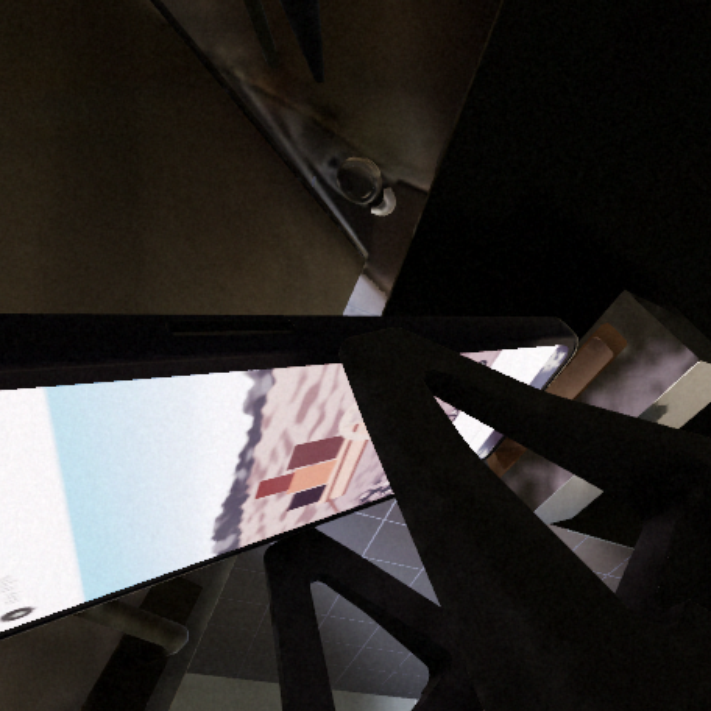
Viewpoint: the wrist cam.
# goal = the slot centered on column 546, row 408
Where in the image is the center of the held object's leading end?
x=523, y=399
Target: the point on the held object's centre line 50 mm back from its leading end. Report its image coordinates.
x=422, y=422
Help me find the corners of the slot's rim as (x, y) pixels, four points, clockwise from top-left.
x=596, y=333, x=615, y=354, x=504, y=471, x=492, y=450
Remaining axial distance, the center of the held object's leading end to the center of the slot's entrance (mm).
31.0 mm
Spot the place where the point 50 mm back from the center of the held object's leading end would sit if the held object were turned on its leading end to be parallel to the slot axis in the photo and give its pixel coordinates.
x=419, y=391
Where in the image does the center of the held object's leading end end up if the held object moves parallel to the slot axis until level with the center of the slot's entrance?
x=569, y=403
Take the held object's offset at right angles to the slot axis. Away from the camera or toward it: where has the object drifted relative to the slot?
Toward it
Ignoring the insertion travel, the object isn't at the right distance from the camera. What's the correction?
Move it farther from the camera.
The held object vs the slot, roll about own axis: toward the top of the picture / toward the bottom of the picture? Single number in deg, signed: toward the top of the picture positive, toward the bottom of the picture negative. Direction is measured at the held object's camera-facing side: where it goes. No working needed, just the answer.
-1
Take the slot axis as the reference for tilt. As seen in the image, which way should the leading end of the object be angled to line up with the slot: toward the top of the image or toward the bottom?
bottom
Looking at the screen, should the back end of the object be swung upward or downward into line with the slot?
upward
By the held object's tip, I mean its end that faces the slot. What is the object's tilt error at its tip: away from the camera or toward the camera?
The tip is off by 2° away from the camera.
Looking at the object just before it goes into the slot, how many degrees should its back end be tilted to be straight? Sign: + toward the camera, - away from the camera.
-2°
